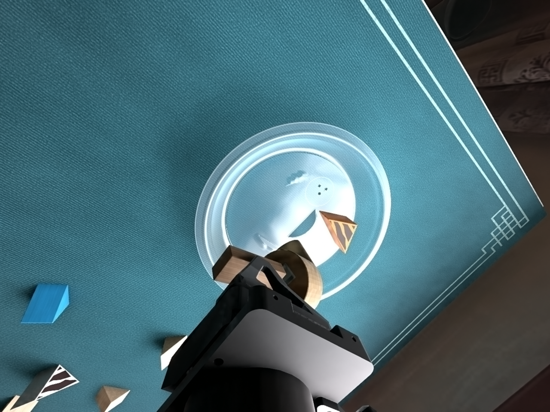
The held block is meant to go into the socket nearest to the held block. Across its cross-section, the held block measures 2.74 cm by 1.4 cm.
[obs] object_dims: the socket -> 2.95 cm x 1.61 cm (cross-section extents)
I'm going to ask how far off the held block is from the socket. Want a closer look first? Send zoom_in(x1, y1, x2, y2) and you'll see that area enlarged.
zoom_in(170, 210, 300, 340)
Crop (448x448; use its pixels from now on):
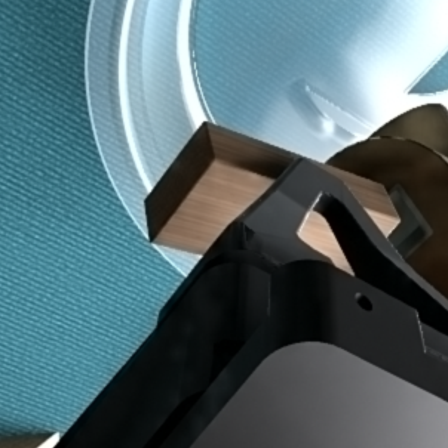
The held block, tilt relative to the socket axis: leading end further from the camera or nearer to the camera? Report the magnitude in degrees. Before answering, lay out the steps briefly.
If it were straight, the held block would be seen about 31° from end-on
It's seen about 50° from end-on
Its back end leans 50 - 31 = 19° further from the camera, so its leading end points nearer to the camera
=> Nearer, 19 degrees
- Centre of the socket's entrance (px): (374, 246)
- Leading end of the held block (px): (362, 236)
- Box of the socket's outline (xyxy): [324, 189, 427, 305]
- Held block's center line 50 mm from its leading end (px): (209, 190)
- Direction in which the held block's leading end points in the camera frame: [0.73, 0.40, 0.54]
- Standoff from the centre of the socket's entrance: 6.8 mm
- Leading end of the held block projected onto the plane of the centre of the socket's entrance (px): (374, 240)
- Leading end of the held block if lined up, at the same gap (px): (362, 243)
